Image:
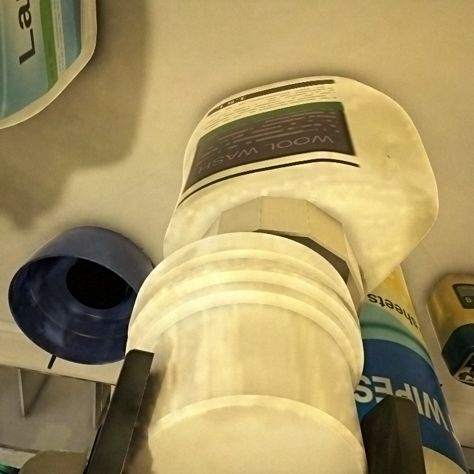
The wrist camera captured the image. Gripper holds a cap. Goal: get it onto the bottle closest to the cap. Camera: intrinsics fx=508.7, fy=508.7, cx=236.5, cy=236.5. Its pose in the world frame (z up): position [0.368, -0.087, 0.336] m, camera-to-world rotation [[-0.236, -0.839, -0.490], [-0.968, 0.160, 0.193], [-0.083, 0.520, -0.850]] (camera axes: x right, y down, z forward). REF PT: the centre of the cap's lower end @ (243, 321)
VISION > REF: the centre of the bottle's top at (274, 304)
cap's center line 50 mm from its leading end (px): (244, 443)
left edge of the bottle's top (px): (186, 298)
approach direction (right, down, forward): [0.08, -0.52, 0.85]
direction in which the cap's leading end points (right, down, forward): [0.00, -0.48, 0.88]
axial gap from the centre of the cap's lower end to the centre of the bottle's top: 13.1 mm

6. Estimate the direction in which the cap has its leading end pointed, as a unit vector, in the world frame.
[-0.03, 0.09, -1.00]

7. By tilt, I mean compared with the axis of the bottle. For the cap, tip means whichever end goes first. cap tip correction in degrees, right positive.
4

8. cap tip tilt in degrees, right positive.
-4

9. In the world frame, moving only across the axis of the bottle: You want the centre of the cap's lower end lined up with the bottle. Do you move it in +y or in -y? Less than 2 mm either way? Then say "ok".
-y

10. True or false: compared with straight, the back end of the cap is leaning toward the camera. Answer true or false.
true

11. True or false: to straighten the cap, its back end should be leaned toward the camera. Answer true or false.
false

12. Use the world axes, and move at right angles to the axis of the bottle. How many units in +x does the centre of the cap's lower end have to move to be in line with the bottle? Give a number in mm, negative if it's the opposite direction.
-4.8

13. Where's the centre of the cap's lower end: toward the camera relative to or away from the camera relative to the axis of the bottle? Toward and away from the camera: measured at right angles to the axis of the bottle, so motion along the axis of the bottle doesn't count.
toward

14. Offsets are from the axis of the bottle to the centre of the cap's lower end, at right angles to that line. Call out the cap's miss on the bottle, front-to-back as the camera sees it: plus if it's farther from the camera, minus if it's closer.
-2.1 mm

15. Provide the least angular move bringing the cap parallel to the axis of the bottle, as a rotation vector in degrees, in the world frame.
[-5, -1, 0]

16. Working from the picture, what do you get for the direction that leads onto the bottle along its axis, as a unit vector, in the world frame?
[0.00, 0.00, -1.00]
